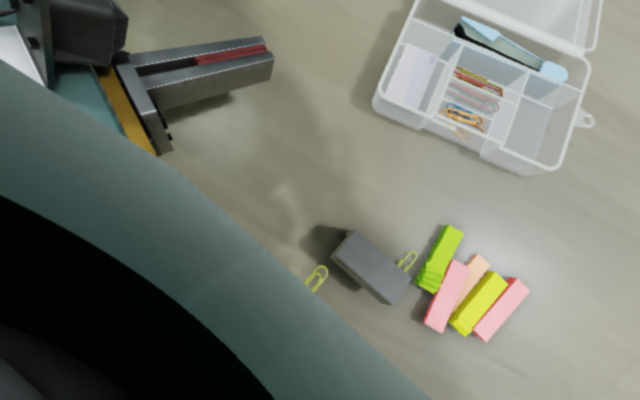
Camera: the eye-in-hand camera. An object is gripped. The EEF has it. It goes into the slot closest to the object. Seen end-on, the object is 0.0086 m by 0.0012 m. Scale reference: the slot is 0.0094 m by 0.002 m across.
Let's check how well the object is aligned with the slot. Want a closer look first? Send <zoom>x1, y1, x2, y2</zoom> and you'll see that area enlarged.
<zoom>270, 240, 370, 340</zoom>
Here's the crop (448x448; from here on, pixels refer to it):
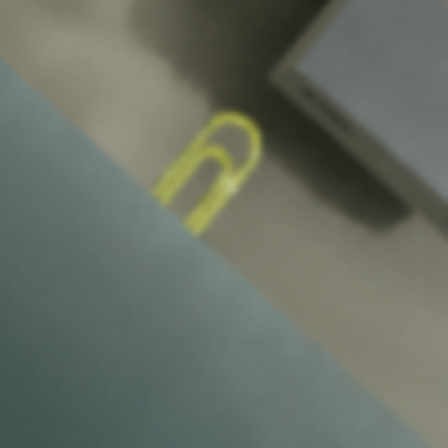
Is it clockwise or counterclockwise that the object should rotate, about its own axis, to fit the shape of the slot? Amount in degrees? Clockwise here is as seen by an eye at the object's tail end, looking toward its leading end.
Hard to tell from this view: probably between 23° clockwise and 10° counterclockwise. I'd look again from closer, or from another side.
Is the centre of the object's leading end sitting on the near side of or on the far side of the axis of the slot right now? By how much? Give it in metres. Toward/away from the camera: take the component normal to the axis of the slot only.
Unclear from this view: probably between 0.004 m to the near side and 0.009 m to the far side. A closer look or another angle would help.
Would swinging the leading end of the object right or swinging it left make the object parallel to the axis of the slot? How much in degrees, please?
left, 1°
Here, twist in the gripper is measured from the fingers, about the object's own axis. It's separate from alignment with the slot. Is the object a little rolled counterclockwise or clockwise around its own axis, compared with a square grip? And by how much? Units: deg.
Hard to tell from this view: somewhere between 20° clockwise and 13° counterclockwise. I'd look again from closer, or from another side.
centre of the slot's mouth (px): (327, 111)
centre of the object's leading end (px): (249, 120)
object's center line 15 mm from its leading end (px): (178, 206)
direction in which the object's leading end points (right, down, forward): [0.65, -0.72, 0.23]
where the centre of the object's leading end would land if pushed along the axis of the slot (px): (287, 73)
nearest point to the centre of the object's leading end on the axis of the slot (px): (290, 158)
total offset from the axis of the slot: 0.008 m
